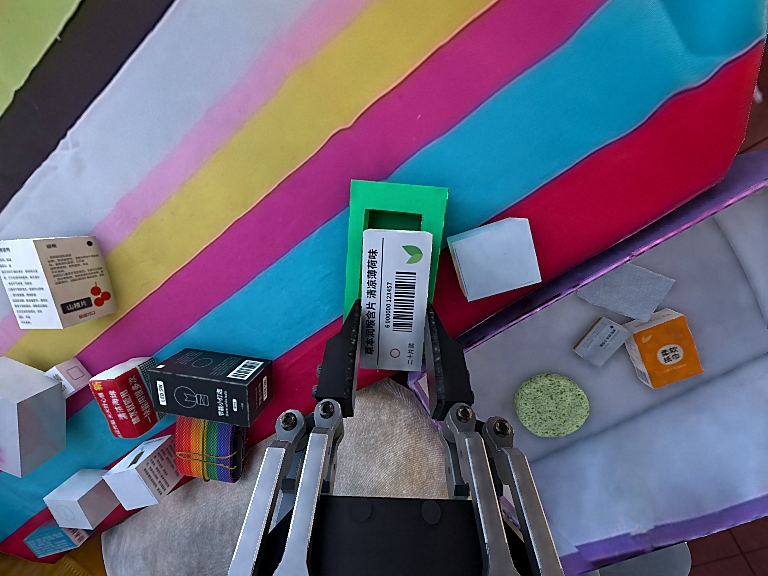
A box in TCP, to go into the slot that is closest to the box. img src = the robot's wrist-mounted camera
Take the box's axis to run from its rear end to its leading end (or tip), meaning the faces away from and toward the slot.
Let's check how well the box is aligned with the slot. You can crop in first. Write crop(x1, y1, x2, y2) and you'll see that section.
crop(320, 120, 590, 390)
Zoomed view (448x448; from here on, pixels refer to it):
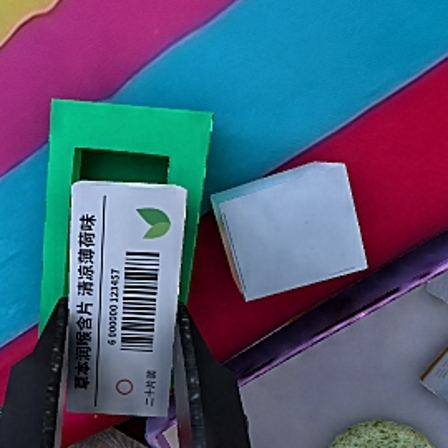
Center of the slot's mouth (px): (111, 254)
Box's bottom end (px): (122, 286)
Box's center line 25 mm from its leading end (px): (122, 306)
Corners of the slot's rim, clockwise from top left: (73, 146), (170, 155), (146, 351), (60, 339)
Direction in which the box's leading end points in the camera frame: [0.03, -0.24, 0.97]
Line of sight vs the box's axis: 15°

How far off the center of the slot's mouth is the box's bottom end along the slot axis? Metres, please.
Can't tell exactly from nearly end-on: about 0.0050 to 0.0230 m. A look from the side would help.
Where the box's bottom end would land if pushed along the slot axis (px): (124, 279)
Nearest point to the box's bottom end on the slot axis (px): (109, 258)

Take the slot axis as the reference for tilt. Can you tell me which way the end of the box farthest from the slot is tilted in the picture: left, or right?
Right

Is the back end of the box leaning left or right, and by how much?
Right, 5°

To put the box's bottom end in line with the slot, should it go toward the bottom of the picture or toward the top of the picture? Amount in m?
Up, 0.0099 m

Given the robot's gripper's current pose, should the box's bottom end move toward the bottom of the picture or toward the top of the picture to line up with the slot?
Up

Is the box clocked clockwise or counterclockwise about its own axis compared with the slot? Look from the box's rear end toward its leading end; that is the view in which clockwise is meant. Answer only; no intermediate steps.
Counterclockwise

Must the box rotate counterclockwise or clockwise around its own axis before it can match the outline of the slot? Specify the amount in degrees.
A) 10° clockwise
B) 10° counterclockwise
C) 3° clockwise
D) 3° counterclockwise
C
